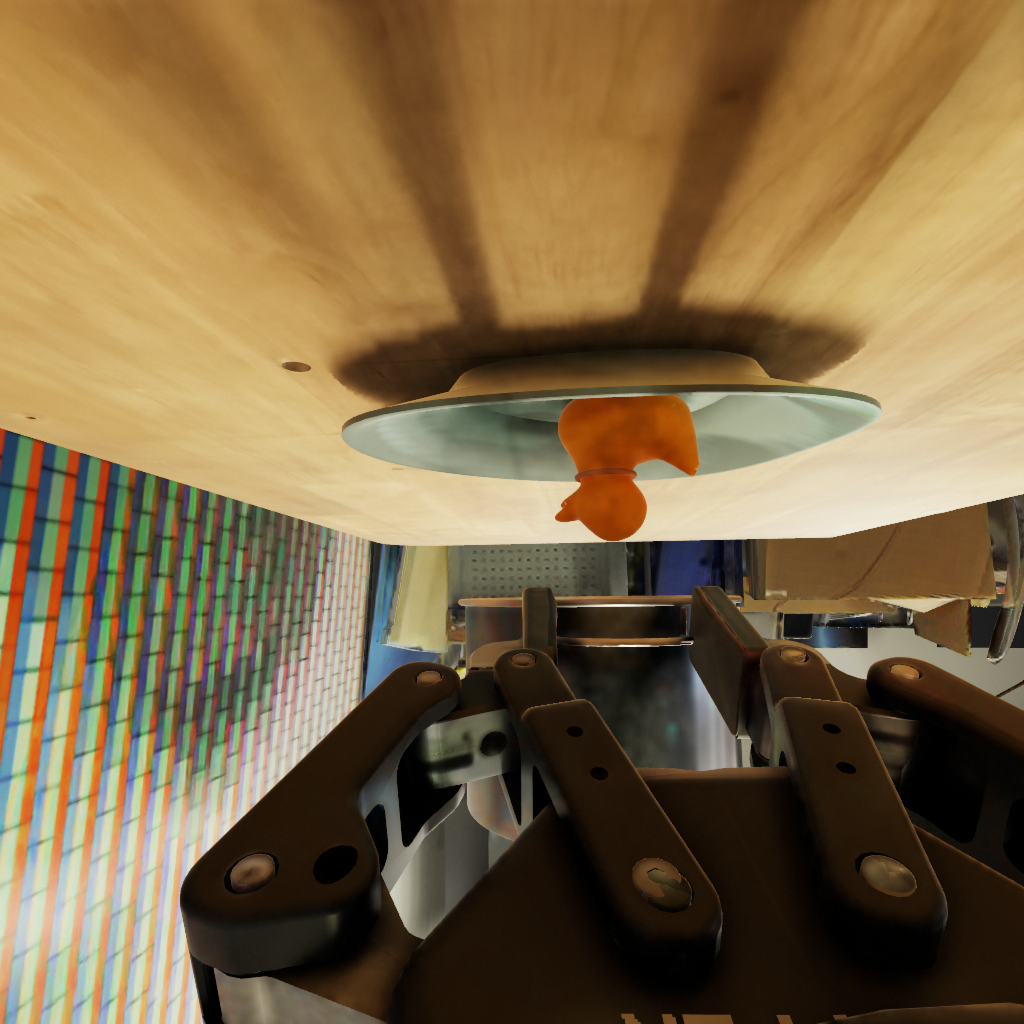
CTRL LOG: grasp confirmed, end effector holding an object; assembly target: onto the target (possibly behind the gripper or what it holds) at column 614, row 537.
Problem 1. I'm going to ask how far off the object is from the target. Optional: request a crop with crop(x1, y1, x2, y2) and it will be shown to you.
crop(390, 450, 800, 860)
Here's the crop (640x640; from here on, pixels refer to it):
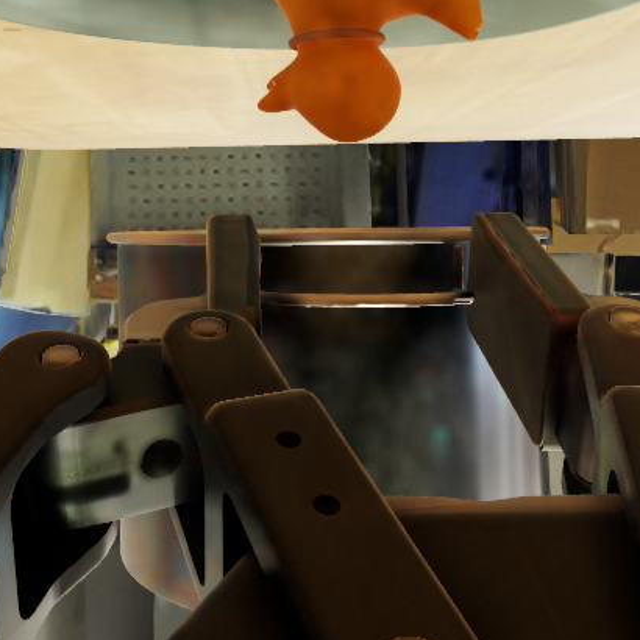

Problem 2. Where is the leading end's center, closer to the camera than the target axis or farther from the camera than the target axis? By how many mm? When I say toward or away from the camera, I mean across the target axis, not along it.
Can't tell exactly from this view: somewhere between 5 mm closer and 11 mm farther. A closer look or another angle would help.

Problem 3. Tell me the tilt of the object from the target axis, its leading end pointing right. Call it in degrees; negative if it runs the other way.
0

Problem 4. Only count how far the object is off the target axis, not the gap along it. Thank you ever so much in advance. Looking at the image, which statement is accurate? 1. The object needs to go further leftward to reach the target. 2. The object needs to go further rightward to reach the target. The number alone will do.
2

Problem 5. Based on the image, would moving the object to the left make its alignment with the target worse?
Yes

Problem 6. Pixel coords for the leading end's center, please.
(321, 229)

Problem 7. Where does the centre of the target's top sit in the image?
(349, 136)

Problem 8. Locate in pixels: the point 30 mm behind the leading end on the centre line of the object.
(326, 367)

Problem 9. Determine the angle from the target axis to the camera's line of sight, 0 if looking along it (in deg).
85°

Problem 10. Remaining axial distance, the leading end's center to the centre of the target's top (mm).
20 mm

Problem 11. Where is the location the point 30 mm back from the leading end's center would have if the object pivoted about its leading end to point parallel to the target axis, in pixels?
(326, 367)

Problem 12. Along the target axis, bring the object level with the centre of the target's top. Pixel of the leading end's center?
(318, 137)
